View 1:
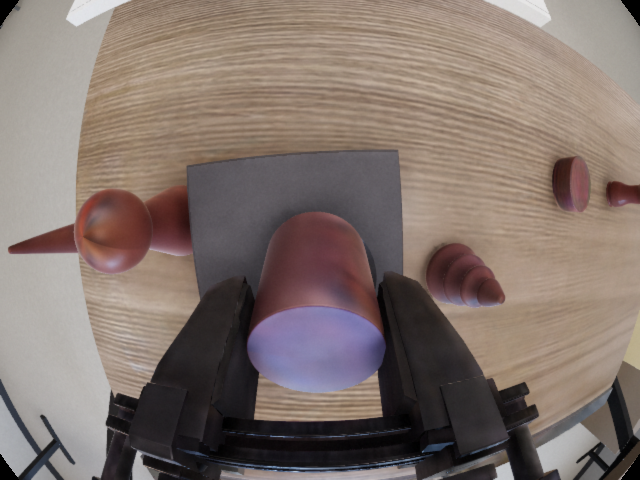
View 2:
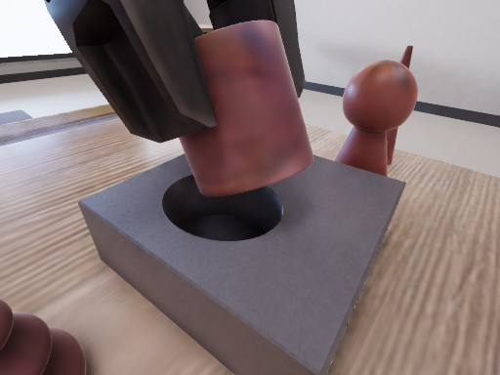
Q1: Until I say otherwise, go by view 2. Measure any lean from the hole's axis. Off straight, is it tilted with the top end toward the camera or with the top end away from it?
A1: Top away

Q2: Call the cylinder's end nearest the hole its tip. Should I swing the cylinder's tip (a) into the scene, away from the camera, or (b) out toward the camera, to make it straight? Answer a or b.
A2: a

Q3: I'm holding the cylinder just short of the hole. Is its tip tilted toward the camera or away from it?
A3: Toward the camera.

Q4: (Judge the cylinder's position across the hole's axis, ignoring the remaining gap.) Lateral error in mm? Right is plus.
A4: 11.5 mm

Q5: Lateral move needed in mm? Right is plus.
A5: -11.5 mm

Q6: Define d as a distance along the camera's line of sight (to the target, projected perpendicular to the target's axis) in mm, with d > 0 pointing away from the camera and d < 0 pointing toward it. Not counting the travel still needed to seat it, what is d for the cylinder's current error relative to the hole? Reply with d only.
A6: -2.8

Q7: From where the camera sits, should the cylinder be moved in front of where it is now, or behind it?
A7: behind

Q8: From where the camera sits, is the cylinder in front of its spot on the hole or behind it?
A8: in front

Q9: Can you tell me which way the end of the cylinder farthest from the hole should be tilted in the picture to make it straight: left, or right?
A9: Right

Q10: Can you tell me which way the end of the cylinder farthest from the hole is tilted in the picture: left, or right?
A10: Left
